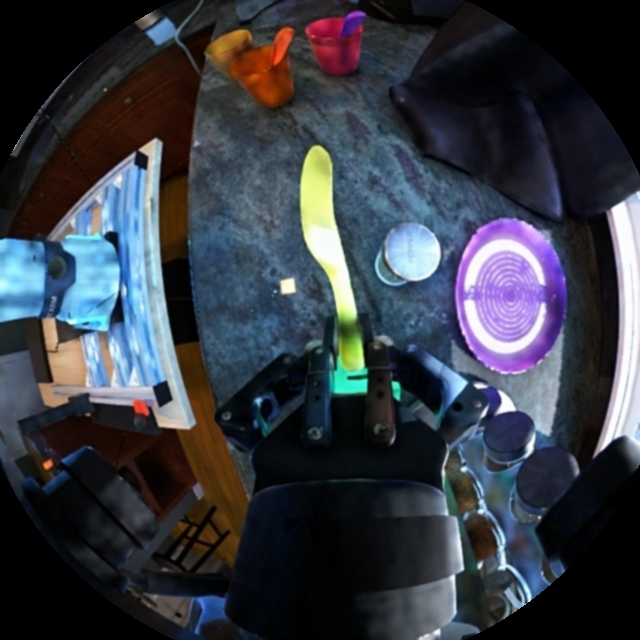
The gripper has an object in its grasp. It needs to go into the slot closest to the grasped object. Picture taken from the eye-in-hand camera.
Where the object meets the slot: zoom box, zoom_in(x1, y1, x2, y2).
zoom_in(310, 280, 430, 400)
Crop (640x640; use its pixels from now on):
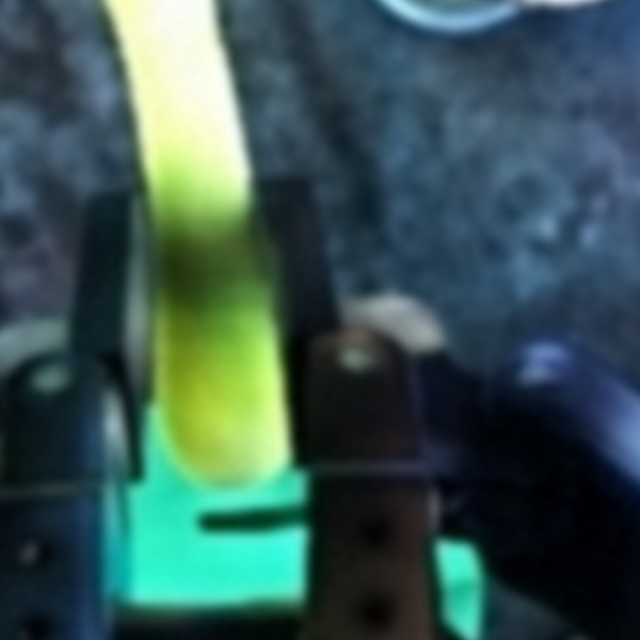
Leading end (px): [238, 482]
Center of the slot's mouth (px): [263, 519]
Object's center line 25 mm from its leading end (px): [218, 374]
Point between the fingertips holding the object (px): [205, 242]
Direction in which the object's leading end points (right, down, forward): [0.22, 0.79, 0.57]
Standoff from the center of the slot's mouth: 13.8 mm
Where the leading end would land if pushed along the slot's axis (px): [244, 536]
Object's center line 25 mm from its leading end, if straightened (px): [225, 371]
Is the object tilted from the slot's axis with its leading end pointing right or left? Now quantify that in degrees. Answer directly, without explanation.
Right, 2.4°
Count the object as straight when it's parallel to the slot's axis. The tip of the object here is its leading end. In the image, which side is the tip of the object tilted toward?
Right
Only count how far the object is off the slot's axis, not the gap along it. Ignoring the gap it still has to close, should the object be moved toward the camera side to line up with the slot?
No
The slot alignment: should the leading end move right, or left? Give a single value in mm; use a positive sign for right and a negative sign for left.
3.5
